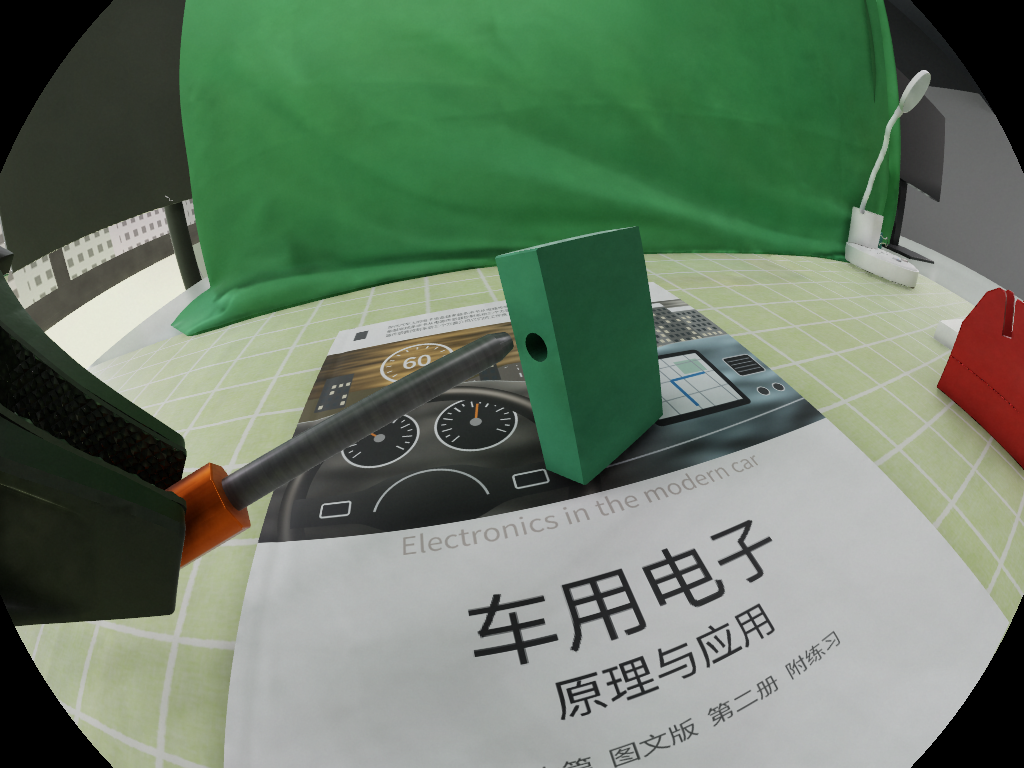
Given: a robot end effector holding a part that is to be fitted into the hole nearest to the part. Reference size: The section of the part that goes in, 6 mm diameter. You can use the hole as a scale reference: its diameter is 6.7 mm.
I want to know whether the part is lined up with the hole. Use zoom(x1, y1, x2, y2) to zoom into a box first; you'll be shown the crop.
zoom(350, 210, 600, 460)
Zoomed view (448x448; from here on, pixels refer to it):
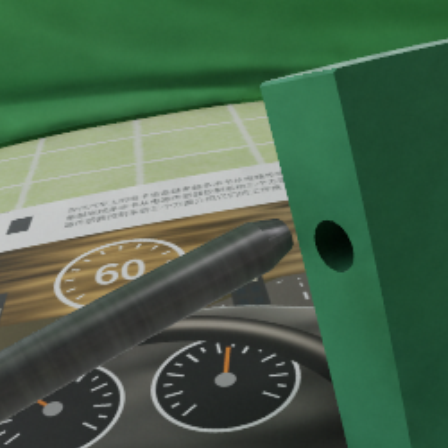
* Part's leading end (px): (281, 234)
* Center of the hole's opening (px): (333, 246)
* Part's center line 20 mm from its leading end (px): (131, 314)
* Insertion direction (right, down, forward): [0.74, -0.40, 0.54]
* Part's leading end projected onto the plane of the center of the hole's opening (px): (325, 215)
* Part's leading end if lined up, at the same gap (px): (291, 267)
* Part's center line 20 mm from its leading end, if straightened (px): (131, 304)
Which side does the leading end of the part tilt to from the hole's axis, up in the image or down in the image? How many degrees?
3 degrees up
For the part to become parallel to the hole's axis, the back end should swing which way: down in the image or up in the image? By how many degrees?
3 degrees up
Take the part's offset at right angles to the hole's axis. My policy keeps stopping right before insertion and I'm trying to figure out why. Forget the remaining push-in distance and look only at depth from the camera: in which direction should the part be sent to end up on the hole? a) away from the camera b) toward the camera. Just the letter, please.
a
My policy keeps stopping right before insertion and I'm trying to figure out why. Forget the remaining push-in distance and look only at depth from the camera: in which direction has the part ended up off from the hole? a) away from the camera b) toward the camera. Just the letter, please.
b
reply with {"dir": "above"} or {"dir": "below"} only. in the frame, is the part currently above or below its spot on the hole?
{"dir": "above"}
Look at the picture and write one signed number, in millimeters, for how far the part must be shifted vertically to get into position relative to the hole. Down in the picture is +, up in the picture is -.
+4 mm
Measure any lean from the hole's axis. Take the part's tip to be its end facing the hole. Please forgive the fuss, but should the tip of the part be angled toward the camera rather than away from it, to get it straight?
No
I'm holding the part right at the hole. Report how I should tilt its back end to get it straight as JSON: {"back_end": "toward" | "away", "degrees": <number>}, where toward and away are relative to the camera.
{"back_end": "toward", "degrees": 4}
